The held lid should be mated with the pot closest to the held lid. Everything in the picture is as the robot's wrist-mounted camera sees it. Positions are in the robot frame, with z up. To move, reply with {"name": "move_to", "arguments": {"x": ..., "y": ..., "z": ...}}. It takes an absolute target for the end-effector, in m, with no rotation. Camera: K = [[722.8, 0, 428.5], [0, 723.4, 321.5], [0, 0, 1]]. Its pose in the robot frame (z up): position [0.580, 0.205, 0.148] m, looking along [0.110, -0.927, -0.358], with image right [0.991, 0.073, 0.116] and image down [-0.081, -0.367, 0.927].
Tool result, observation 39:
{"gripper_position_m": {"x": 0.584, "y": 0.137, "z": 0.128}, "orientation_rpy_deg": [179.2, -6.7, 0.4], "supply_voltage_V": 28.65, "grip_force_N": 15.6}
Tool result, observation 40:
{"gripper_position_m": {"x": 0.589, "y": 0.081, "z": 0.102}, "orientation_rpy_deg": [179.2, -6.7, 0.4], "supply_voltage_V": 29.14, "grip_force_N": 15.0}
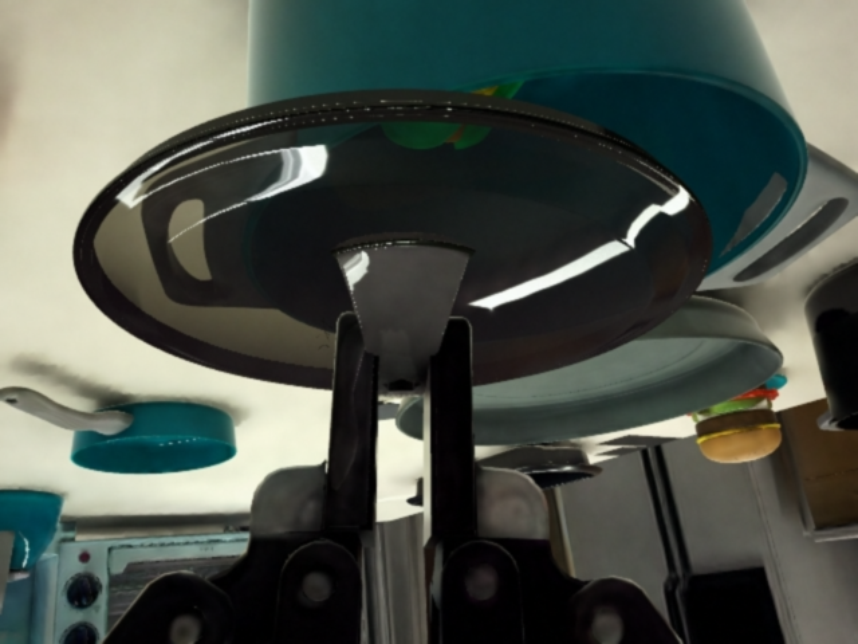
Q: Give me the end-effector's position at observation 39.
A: {"x": 0.584, "y": 0.137, "z": 0.128}

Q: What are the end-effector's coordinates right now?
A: {"x": 0.589, "y": 0.081, "z": 0.102}

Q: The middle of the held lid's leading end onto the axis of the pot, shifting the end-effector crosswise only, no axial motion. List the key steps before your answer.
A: Now at {"x": 0.589, "y": 0.081, "z": 0.102}
Move by {"x": 0.026, "y": -0.008, "z": 0.000}
x: 0.589 + 0.026 = 0.615
y: 0.081 - 0.008 = 0.073
z: 0.102 + 0.000 = 0.102
=> {"name": "move_to", "arguments": {"x": 0.615, "y": 0.073, "z": 0.102}}
